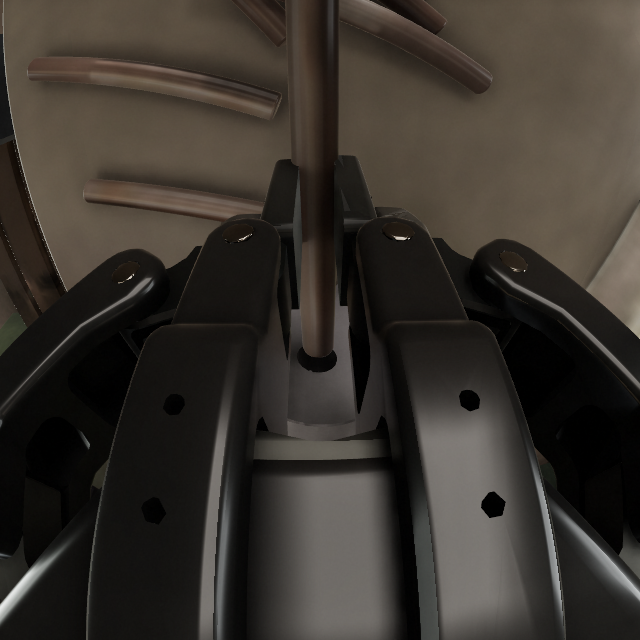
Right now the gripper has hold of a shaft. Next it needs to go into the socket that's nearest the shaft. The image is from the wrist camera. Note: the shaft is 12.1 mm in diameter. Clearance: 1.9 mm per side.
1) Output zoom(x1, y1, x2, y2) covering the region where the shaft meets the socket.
zoom(250, 270, 390, 410)
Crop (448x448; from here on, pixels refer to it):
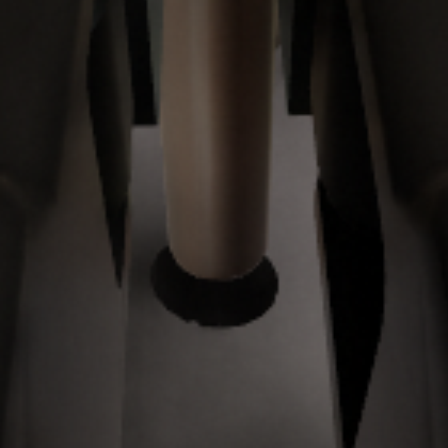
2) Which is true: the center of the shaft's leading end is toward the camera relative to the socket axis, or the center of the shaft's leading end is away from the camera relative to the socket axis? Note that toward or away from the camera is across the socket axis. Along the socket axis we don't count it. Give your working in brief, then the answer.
Leading end at [218, 245], socket at [214, 278]
Gap along the axis ≈ 4.2 mm
Pushed straight in, it lands at [215, 269]
Its miss has a component of 9.5 px away from the camera
Scale that way ≈ 5.85 px/mm
Offset = 9.5 / 5.85 = 1.6 mm
=> away
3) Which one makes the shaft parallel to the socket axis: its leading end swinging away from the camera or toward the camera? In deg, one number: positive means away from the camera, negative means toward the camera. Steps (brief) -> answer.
If it were straight, the shaft would be seen about 45° from end-on
It's seen about 42° from end-on
Its back end leans 45 - 42 = 3° toward the camera, so its leading end points away from the camera
=> -3
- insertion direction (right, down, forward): [-0.11, 0.75, 0.65]
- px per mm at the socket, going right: 8.1
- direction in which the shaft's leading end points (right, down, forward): [0.01, 0.72, 0.69]
